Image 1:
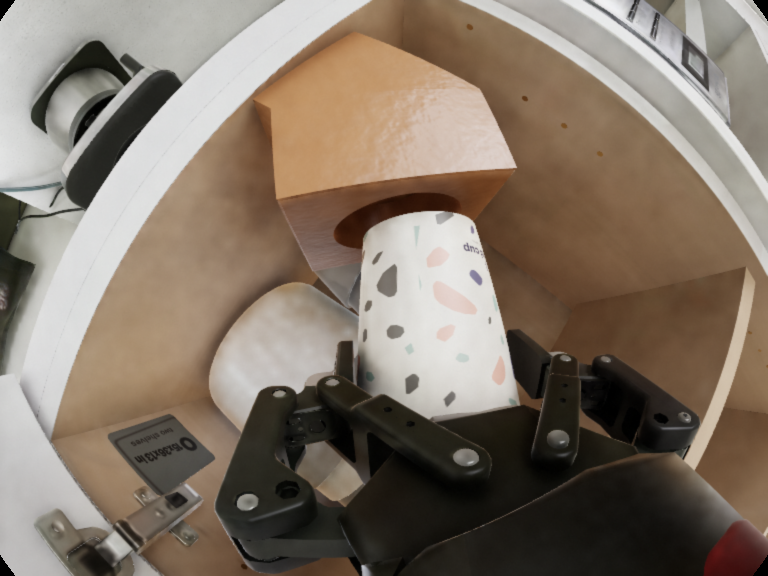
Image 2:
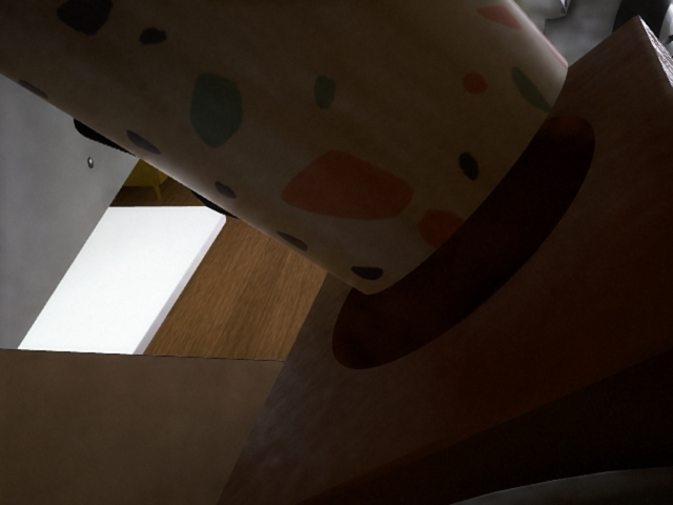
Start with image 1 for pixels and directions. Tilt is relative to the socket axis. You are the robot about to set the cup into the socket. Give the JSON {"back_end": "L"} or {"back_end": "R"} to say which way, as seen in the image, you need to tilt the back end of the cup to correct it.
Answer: {"back_end": "R"}

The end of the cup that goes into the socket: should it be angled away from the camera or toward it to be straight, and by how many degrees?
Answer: Toward the camera, 3°

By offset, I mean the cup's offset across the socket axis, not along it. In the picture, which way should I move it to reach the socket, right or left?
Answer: left

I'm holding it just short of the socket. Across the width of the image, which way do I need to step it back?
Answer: To the left.

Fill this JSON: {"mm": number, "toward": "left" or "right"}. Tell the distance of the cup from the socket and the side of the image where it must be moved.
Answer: {"mm": 9.6, "toward": "left"}
